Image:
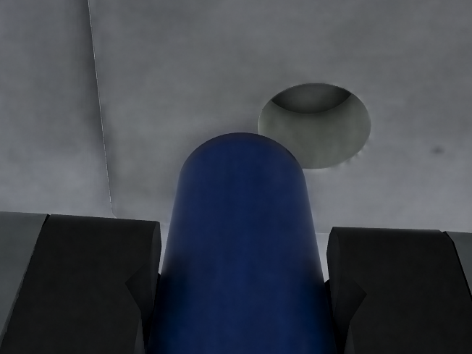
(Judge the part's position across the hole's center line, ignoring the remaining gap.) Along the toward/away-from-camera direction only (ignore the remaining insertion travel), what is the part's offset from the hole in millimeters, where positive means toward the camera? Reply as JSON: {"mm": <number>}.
{"mm": 5.9}
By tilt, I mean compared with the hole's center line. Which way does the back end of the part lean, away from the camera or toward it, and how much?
Toward the camera, 15 degrees.
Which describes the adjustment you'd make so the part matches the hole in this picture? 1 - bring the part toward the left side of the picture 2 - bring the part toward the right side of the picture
2
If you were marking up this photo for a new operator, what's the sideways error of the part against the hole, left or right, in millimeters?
Left, 10.1 mm
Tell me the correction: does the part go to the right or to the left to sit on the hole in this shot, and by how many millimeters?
To the right, 10.1 millimeters
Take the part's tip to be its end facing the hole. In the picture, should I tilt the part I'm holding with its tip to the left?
No
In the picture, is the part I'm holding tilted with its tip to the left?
Yes
